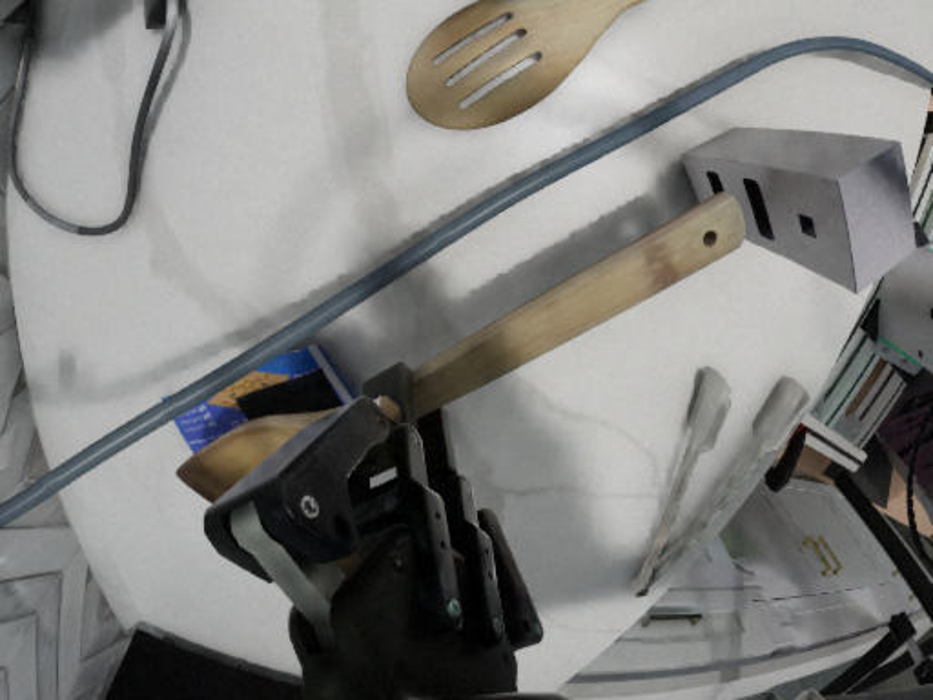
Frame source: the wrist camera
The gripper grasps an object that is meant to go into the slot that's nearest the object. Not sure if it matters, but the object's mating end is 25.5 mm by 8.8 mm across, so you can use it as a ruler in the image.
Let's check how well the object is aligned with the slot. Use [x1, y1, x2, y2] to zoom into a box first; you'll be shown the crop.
[570, 120, 830, 380]
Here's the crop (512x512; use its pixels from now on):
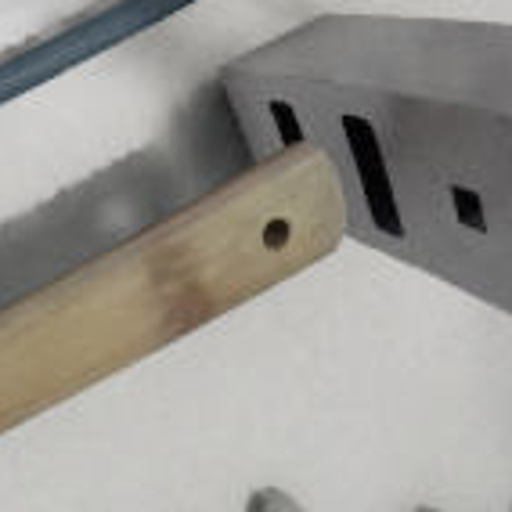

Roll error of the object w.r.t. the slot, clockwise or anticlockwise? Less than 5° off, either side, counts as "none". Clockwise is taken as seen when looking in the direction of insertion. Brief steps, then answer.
Across its leading end, its midline runs from (326, 149) to (340, 220)
Matched to the slot, that would run from (321, 146) to (345, 223)
So it's rolled about 13° clockwise
So: clockwise

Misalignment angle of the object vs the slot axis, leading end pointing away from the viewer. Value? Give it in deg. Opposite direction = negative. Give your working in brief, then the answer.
If it were straight, the object would be seen about 63° from end-on
It's seen about 63° from end-on
Its back end leans 63 - 63 = 0°
So: 0

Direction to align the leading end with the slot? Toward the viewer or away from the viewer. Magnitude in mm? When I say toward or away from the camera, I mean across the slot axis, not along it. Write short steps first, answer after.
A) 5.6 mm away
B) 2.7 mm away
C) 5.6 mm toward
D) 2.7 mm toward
Leading end at (333, 185), slot at (373, 176)
Gap along the axis ≈ 11.5 mm
Pushed straight in, it lands at (372, 163)
Its miss has a component of 5.8 px toward the viewer
Scale that way ≈ 2.11 px/mm
Offset = 5.8 / 2.11 = 2.7 mm
So: B

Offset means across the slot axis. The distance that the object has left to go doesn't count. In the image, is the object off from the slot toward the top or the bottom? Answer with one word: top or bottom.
top

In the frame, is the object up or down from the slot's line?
It's up from the line in the frame.

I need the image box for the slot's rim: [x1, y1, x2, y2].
[338, 112, 405, 240]

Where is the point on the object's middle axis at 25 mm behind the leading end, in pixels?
(242, 236)

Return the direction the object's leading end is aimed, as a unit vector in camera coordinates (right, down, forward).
[0.86, -0.47, -0.21]

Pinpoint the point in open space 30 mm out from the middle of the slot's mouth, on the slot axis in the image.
(269, 235)

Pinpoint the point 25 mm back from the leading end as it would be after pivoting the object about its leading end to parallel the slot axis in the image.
(242, 237)
